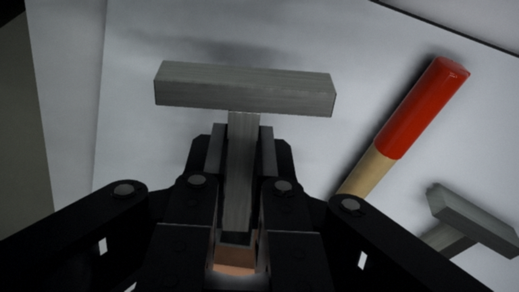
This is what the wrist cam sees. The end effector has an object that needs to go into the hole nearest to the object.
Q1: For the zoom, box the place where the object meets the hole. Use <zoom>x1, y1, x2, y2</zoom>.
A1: <zoom>180, 120, 350, 290</zoom>
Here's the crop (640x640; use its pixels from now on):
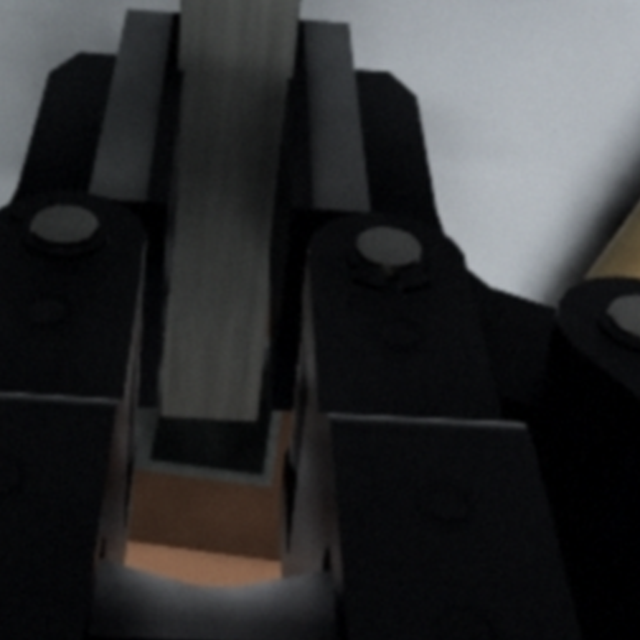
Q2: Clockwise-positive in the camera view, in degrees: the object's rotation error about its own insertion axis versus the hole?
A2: -6°
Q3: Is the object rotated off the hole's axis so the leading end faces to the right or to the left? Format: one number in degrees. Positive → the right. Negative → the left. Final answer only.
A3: -1
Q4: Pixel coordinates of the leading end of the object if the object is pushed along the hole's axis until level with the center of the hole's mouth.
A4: [209, 402]
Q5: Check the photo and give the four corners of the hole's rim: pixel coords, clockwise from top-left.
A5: [163, 333], [281, 348], [262, 474], [134, 457]
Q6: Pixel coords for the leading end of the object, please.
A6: [211, 371]
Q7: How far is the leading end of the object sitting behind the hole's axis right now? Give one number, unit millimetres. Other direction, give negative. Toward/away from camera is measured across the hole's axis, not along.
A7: 0
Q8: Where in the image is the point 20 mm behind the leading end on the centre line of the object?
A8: [221, 243]
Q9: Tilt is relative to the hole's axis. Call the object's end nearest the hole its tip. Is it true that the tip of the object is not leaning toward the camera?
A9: No
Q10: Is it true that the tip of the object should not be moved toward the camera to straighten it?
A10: Yes
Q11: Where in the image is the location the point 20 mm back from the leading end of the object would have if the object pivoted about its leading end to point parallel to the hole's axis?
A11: [218, 250]
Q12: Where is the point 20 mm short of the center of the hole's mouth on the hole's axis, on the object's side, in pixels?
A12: [217, 284]
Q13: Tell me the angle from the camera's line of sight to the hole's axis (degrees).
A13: 39
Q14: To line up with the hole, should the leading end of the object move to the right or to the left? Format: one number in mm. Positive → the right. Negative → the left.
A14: 0
